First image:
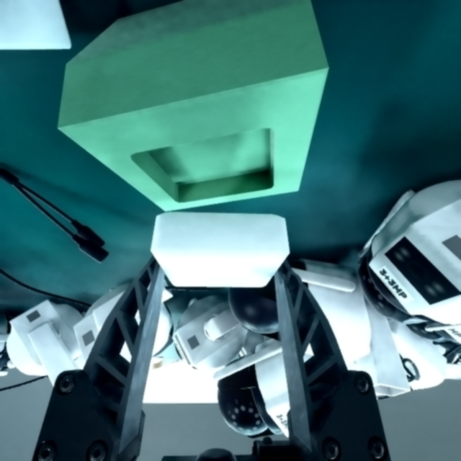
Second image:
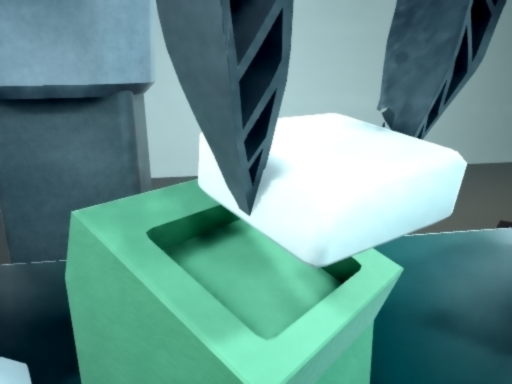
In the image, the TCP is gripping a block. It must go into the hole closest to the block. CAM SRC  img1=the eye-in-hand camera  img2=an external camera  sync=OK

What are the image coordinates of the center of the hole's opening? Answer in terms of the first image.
[213, 174]

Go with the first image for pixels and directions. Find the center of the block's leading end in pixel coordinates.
[220, 236]

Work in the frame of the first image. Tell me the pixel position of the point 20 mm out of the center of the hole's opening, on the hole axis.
[216, 211]

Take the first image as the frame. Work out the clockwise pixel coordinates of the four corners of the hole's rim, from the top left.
[126, 154], [274, 125], [273, 188], [177, 203]

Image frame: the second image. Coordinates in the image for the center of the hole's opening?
[260, 250]

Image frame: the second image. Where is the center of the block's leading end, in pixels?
[322, 206]

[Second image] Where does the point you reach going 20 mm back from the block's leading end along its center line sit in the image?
[332, 142]

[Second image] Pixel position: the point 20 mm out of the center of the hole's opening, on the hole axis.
[278, 202]

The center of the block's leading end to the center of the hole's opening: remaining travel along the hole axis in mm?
28.6 mm

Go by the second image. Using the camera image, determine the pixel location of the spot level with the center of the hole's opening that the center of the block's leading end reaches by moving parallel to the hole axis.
[291, 277]

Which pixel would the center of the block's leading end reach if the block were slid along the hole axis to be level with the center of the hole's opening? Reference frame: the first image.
[216, 188]

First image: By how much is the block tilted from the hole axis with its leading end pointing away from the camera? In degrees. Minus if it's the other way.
12

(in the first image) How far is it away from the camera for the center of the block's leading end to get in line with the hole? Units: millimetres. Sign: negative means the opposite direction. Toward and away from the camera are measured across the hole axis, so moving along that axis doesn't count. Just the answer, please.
-15.3

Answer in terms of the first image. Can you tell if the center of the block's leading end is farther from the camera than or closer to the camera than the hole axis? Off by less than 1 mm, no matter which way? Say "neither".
farther

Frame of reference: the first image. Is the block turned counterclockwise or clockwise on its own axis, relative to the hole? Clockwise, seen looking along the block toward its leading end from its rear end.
clockwise

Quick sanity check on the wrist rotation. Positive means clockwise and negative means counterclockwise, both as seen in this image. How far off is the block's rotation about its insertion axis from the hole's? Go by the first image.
14°

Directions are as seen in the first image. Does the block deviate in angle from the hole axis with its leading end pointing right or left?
right

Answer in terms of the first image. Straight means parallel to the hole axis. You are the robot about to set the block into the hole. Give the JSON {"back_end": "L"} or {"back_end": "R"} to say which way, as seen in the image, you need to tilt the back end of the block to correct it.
{"back_end": "R"}

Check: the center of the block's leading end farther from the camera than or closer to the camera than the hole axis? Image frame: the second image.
closer
